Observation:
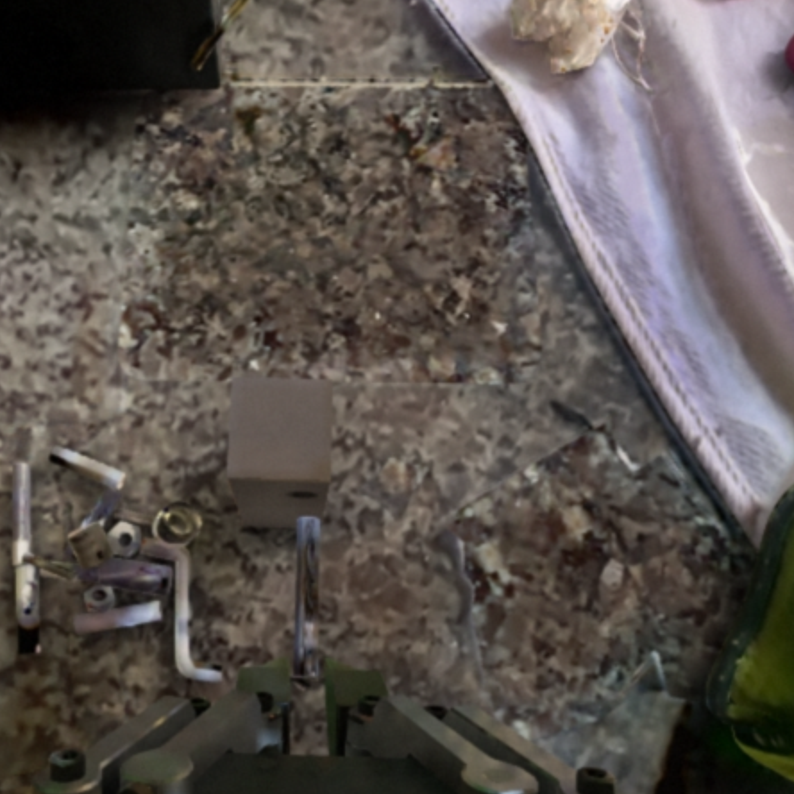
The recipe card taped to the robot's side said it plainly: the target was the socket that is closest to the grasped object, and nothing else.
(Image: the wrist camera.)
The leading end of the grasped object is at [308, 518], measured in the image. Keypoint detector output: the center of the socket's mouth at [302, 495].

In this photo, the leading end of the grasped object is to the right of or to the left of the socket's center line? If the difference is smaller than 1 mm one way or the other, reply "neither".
Right
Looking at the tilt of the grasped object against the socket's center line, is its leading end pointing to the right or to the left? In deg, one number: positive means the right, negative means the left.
0
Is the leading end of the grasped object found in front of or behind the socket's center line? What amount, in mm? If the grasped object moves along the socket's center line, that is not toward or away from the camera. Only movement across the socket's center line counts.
Can't tell exactly from this view: probably between 7 mm in front and 4 mm behind. A closer look or another angle would help.
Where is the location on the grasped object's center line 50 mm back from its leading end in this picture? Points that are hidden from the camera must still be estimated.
[305, 688]
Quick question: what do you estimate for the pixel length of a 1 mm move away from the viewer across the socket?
0.7
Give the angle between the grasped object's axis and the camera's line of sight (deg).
79 degrees
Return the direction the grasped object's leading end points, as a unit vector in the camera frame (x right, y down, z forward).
[0.03, -0.97, 0.26]
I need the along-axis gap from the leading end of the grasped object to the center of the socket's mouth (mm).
8 mm
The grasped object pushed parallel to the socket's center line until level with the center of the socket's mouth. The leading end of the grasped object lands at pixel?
[309, 493]
